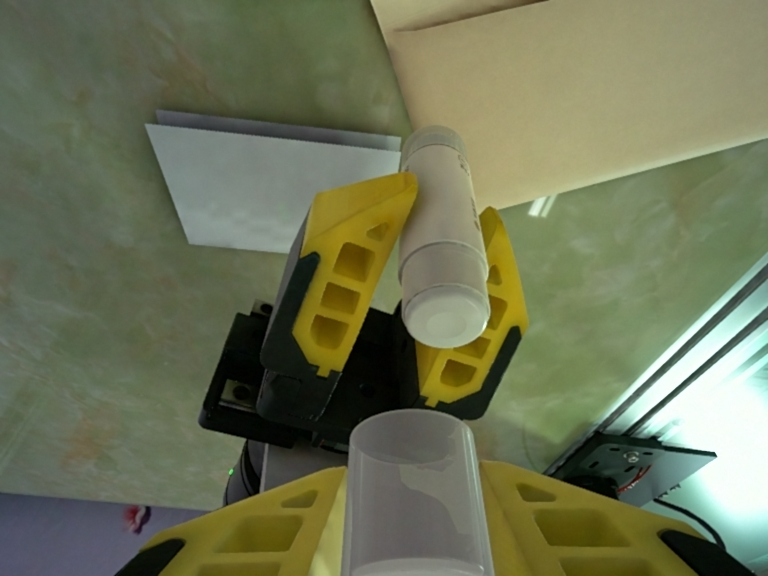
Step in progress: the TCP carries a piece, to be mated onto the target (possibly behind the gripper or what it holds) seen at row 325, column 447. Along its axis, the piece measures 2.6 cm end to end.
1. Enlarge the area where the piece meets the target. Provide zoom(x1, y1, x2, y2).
zoom(220, 206, 590, 576)
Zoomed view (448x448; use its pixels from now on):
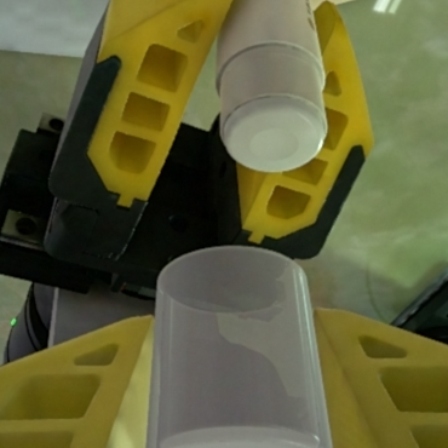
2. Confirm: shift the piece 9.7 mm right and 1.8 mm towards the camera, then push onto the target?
Yes. It's already straight, so go ahead.
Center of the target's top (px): (275, 145)
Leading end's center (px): (231, 283)
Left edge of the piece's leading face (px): (158, 286)
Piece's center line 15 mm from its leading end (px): (235, 376)
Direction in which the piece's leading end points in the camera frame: [0.01, -0.71, 0.71]
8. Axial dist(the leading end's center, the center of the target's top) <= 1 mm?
No
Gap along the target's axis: 29.1 mm
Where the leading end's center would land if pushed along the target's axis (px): (228, 153)
